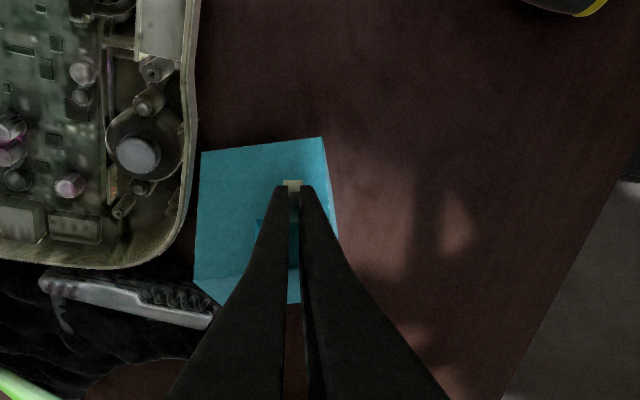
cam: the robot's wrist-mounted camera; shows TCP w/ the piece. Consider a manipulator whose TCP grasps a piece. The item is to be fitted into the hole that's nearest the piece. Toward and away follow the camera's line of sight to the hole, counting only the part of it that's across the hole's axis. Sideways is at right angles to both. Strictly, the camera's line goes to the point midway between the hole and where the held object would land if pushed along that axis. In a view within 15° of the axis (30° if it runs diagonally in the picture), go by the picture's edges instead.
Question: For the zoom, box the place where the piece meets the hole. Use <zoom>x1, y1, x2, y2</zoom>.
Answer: <zoom>220, 140, 360, 280</zoom>
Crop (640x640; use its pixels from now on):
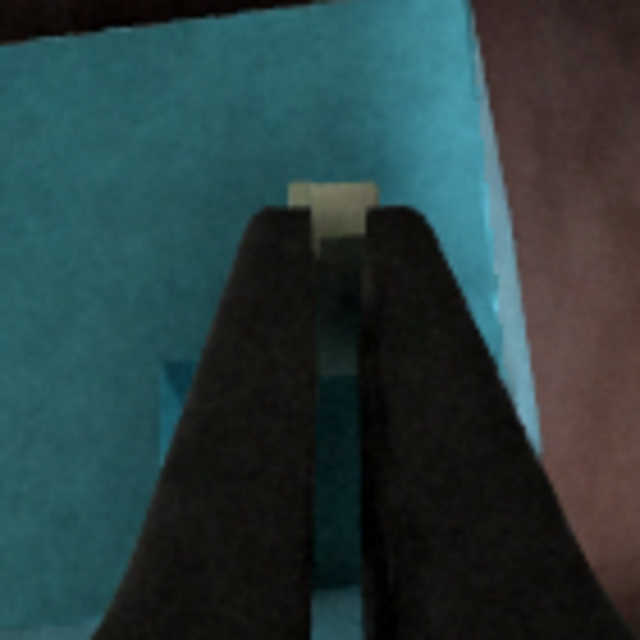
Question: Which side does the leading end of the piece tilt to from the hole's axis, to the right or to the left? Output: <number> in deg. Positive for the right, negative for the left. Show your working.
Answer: Leading end at (329, 356)
10 mm back along its center line: (333, 278)
If it were straight, that would be at (301, 283)
The difference has a component of 31.5 px to the right
At about 16.91 px/mm, that's 31.5 / 16.91 = 1.9 mm
Its back end leans asin(1.9 / 10) = 11° that way, so its leading end points to the left
Answer: -11
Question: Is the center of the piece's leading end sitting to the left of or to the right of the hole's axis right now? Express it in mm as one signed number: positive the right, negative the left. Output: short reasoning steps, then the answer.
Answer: Leading end at (329, 356), hole at (234, 415)
Gap along the axis ≈ 2.4 mm
Pushed straight in, it lands at (335, 372)
Its miss has a component of 109.8 px to the right
Scale that way ≈ 15.6 px/mm
Offset = 109.8 / 15.6 = 7.0 mm
Answer: 7.0
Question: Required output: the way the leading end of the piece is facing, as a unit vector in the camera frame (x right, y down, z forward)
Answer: [-0.08, 0.50, 0.86]
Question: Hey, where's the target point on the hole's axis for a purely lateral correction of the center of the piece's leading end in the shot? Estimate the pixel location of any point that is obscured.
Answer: (226, 399)
